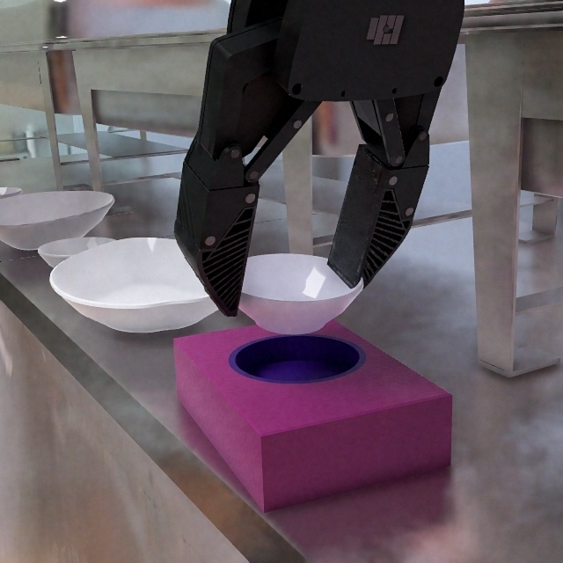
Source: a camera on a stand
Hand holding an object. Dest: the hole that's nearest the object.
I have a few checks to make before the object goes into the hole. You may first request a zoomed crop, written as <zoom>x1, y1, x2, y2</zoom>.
<zoom>220, 170, 470, 420</zoom>
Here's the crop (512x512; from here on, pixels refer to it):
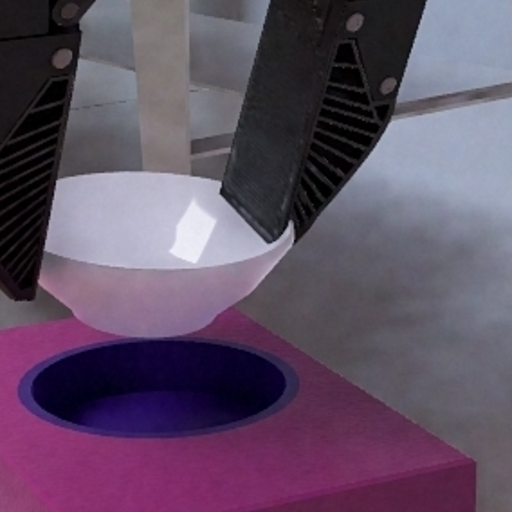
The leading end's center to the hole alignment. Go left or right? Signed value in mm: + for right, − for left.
+3.0
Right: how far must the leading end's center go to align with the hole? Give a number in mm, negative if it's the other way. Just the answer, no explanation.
+3.0
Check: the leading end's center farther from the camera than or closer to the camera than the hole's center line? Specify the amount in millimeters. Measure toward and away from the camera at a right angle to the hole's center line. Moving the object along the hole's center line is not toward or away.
1.2 mm farther
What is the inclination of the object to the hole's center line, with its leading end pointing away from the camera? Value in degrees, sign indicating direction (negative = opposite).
+4.2
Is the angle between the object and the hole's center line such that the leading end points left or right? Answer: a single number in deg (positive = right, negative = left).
-3.9
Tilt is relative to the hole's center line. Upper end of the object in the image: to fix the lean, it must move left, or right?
left
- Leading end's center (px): [143, 308]
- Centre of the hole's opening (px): [158, 383]
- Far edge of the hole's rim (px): [156, 340]
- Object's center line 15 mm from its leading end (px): [146, 251]
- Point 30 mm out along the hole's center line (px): [154, 267]
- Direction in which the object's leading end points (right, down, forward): [-0.03, 0.94, 0.34]
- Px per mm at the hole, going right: 4.0
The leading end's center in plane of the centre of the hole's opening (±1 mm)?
No
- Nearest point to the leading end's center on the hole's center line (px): [156, 309]
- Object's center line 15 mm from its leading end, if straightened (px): [142, 250]
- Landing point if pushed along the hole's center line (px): [146, 381]
